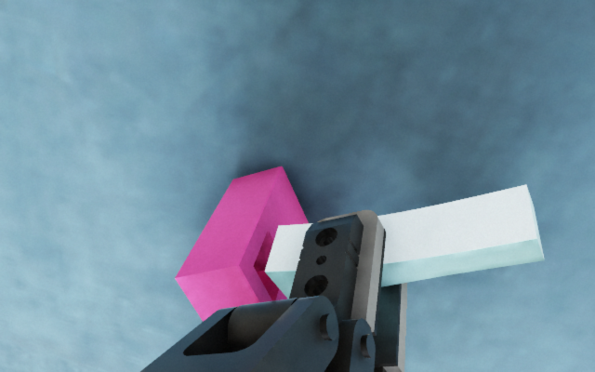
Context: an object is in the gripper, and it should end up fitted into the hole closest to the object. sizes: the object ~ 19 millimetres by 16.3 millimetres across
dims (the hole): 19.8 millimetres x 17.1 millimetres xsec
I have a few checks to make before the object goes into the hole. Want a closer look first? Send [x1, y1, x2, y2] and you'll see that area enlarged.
[190, 22, 540, 372]
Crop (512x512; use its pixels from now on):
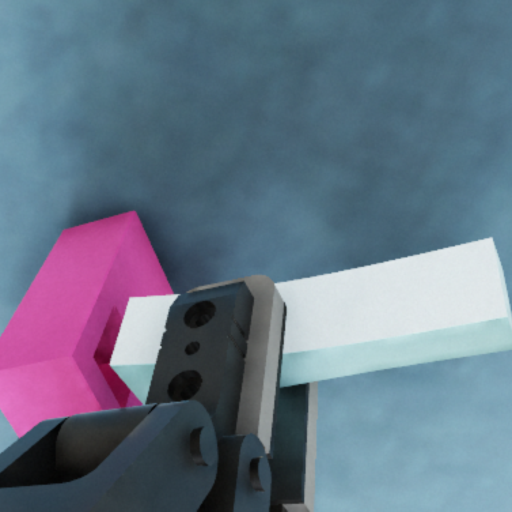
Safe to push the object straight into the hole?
Not yet. Swing the object's back end 7° farther from the camera, pivoting on its leading end. Twist it 11° clockwise, as seen from its back end. Move the object 6.5 mm farther from the camera. Then guide it straight in.
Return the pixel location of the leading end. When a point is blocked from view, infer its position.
[138, 352]
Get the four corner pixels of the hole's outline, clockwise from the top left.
[114, 303], [141, 356], [123, 412], [92, 356]
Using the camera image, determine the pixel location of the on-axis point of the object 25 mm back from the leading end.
[239, 333]
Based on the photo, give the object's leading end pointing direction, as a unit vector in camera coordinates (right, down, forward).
[-0.86, 0.23, 0.46]
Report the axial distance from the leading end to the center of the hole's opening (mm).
8.0
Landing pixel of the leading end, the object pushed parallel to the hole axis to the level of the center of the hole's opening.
[106, 358]
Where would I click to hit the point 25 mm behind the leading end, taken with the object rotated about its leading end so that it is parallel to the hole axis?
[243, 331]
